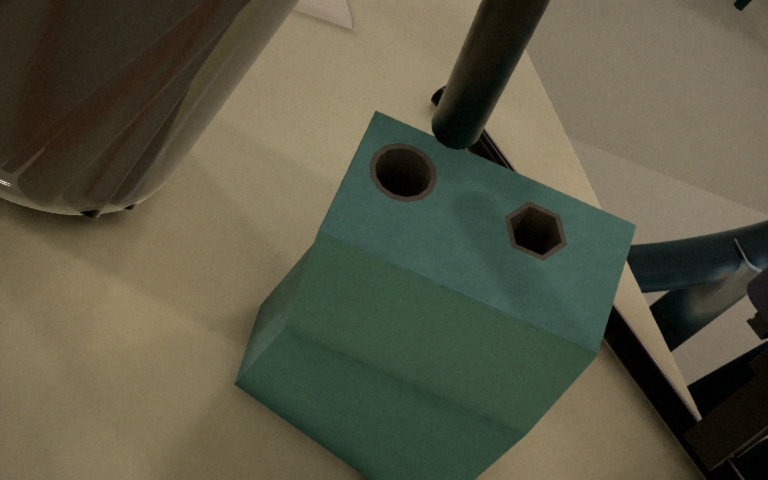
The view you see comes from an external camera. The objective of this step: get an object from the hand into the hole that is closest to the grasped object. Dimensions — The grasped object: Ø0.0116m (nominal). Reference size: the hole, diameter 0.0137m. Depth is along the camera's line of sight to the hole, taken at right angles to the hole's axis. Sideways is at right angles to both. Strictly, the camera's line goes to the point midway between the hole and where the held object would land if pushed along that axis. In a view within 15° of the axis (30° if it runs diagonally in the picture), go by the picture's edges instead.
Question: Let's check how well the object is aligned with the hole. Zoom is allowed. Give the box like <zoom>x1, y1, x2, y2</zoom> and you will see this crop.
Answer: <zoom>290, 0, 610, 320</zoom>
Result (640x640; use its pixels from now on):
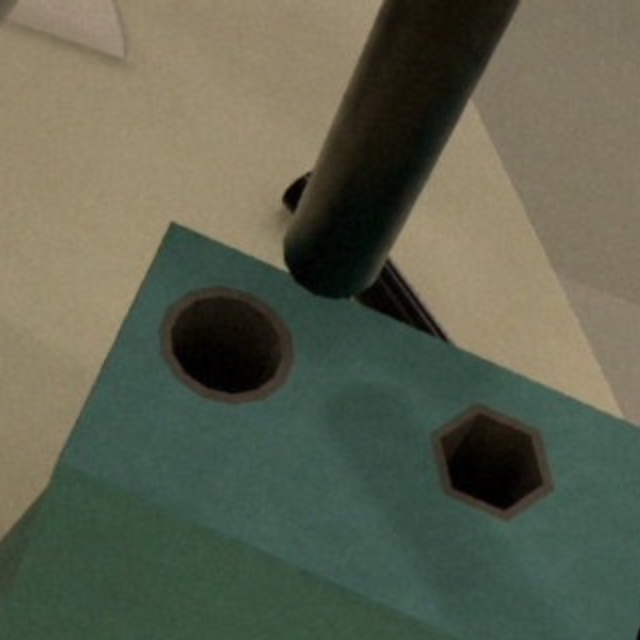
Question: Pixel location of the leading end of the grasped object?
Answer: [332, 252]
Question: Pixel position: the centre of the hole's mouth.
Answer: [226, 344]
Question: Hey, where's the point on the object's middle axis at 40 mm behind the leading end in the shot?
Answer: [411, 84]
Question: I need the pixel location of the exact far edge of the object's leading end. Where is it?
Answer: [351, 210]
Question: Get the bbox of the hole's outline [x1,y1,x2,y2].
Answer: [170, 296, 282, 393]
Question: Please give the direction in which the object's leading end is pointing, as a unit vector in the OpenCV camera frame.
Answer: [-0.14, 0.32, 0.94]
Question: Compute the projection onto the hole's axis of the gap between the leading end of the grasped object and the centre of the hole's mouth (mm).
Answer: 19 mm
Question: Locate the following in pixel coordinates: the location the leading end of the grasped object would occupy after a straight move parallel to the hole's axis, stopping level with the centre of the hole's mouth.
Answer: [289, 343]
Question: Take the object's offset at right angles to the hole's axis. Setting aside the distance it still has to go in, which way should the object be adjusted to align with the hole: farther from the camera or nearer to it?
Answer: Nearer
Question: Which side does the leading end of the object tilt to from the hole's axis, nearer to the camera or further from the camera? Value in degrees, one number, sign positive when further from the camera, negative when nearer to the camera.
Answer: 11
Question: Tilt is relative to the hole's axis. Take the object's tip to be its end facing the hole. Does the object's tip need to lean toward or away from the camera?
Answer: It needs to lean toward the camera.
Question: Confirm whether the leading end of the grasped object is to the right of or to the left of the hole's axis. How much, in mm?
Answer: right, 7 mm
